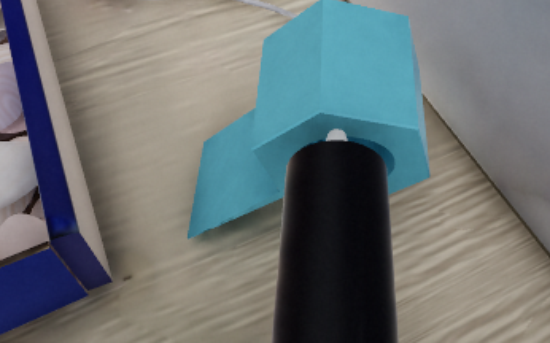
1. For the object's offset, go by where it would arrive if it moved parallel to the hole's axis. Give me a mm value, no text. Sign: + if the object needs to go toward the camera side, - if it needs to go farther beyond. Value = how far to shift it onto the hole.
-20.1

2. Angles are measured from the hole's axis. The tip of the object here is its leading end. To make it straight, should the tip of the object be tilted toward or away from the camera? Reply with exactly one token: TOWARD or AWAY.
TOWARD

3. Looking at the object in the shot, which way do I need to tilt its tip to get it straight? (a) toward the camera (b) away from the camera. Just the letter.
a

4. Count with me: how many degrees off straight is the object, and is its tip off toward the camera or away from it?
8.1 degrees, away from the camera.

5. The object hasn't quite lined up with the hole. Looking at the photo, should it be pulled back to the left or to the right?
It should be pulled back to the right.

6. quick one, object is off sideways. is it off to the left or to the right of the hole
to the left

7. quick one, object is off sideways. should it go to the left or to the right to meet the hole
to the right
